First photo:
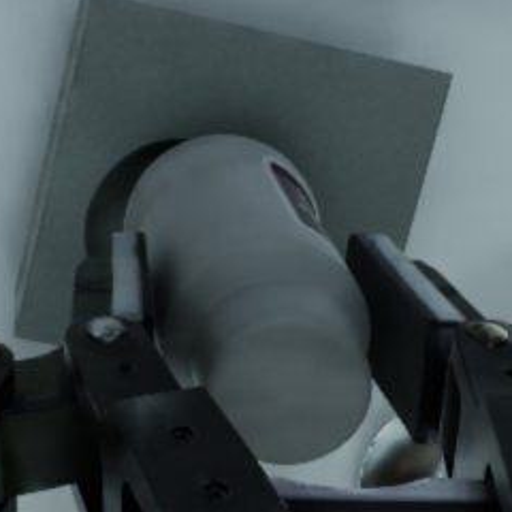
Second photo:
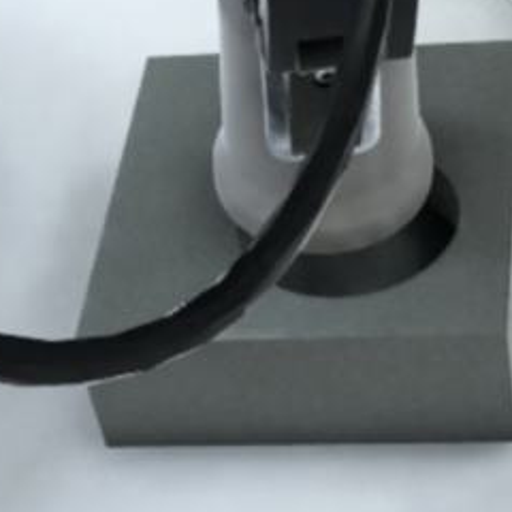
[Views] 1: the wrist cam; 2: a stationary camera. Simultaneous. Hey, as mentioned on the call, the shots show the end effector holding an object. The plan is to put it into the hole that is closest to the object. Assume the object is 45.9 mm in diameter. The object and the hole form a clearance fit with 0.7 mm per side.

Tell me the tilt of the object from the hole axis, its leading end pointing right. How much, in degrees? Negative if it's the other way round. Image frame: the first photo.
6

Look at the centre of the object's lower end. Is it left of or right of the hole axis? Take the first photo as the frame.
right

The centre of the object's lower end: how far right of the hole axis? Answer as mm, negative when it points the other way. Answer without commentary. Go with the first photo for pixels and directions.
9

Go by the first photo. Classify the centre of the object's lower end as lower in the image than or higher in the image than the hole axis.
higher

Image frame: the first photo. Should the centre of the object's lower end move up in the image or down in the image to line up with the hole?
down

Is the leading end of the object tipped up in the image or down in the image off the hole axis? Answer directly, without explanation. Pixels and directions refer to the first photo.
up

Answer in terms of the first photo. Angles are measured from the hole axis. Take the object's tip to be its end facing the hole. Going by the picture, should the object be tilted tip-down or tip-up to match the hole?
tip-down

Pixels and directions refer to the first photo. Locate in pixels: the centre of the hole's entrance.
(178, 231)

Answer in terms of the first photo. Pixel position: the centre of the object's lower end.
(217, 224)

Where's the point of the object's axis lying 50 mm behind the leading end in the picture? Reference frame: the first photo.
(257, 327)

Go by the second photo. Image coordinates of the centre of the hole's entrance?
(347, 218)

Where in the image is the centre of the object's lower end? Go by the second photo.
(323, 176)

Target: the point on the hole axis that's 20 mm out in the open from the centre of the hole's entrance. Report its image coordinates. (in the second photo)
(334, 146)

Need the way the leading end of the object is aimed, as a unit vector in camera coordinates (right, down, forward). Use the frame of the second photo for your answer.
[0.04, 0.64, 0.76]

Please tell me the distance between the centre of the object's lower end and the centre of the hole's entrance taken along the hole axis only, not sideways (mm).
5 mm

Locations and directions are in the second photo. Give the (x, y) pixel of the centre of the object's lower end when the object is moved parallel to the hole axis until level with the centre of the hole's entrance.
(326, 194)

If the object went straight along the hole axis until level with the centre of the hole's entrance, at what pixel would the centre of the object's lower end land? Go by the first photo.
(212, 218)

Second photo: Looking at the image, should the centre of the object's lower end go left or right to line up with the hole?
right

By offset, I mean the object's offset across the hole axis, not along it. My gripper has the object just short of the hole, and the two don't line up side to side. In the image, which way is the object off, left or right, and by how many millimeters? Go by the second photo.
Left, 3 mm
